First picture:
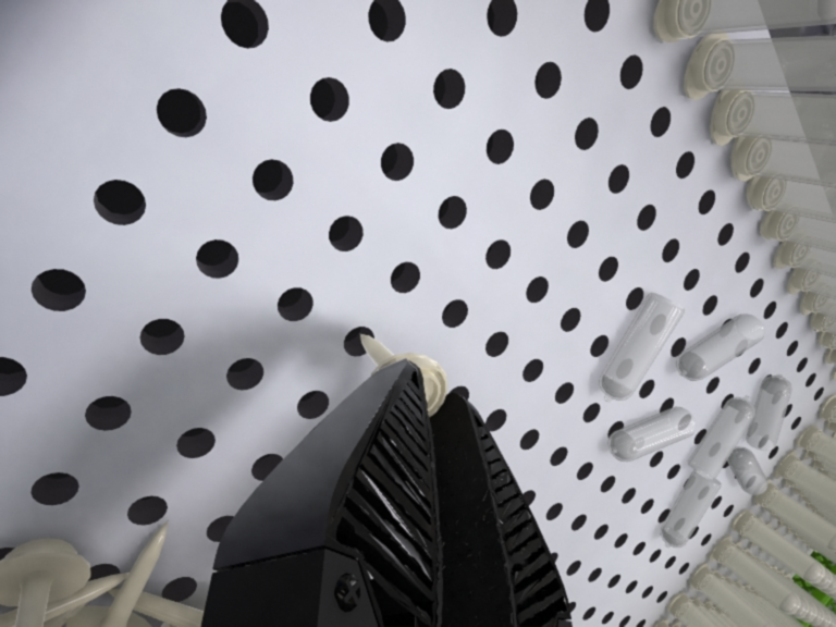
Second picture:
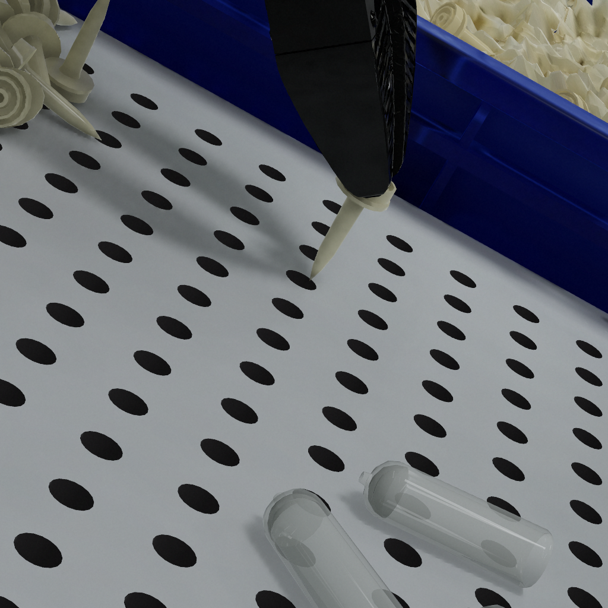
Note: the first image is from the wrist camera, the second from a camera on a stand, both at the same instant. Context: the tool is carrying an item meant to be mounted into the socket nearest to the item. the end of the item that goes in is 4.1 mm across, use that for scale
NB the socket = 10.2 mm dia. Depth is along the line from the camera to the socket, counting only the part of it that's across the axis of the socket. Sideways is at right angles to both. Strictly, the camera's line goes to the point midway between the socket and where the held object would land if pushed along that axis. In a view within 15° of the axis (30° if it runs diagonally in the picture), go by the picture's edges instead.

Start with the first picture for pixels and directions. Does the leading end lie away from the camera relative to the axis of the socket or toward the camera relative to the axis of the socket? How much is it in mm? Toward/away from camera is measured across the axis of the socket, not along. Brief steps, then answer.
The first picture: leading end at (359, 333), socket at (359, 341)
The second picture: leading end at (309, 281), socket at (301, 280)
Let g be the gap along the axis, d the offset away from the first picture's camera, and s the offset to the right in the first picture
s ≈ 1.8 mm
In the first picture it looks -1.7 mm out along the axis: 0.56 g + 0.83 d - 0.01 s = -1.7
In the second picture it looks 1.0 mm out along the axis: 0.93 g - 0.35 d - 0.09 s = 1.0
Solving: g = 0.4 mm, d = -2.3 mm
Final answer: toward, 2.3 mm
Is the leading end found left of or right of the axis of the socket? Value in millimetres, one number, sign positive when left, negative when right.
-1.8
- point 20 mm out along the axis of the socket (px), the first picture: (385, 371)
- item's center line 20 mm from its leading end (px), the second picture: (341, 226)
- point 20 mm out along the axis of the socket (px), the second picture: (332, 224)
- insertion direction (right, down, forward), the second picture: [-0.46, 0.81, 0.37]
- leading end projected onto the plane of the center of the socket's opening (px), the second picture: (308, 282)
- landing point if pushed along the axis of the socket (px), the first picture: (359, 333)
